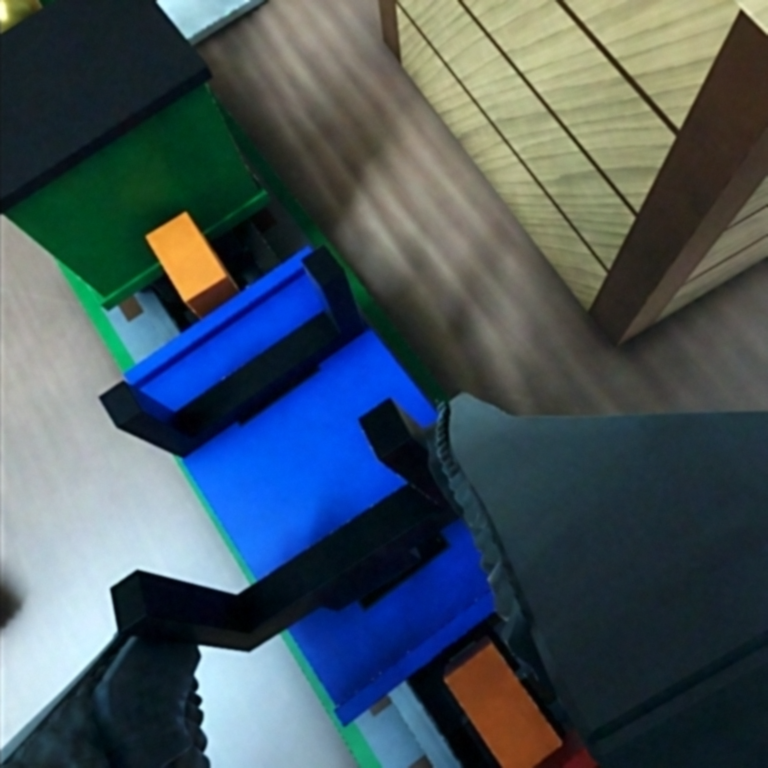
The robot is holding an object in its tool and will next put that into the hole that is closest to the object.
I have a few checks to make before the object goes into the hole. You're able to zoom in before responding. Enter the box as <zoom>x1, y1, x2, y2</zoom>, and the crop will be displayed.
<zoom>200, 390, 550, 740</zoom>
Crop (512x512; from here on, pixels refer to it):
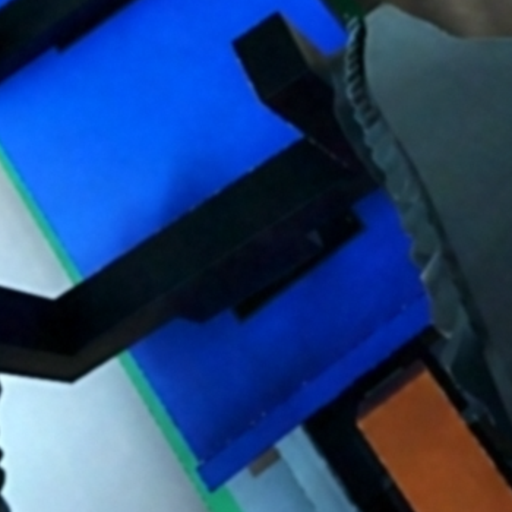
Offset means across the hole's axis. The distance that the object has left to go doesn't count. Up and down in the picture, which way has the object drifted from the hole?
Down
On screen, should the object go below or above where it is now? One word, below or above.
above
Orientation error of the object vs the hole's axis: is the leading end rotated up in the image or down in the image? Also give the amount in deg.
9.0° down
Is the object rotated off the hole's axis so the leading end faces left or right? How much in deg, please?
19.6° right
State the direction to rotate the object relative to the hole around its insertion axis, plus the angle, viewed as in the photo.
counterclockwise, 7.3°
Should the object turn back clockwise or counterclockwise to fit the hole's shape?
counterclockwise
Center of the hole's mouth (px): (281, 243)
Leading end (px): (258, 263)
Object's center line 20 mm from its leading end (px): (186, 233)
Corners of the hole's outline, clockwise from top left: (205, 260), (319, 174), (357, 226), (242, 314)
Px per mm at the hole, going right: 6.5
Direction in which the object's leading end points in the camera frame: [0.42, 0.41, 0.81]
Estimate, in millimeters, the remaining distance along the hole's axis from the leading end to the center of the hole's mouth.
Can't tell exactly when looking along the axis: about 7 to 23 mm. A look from the side would help.
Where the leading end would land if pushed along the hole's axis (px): (269, 265)
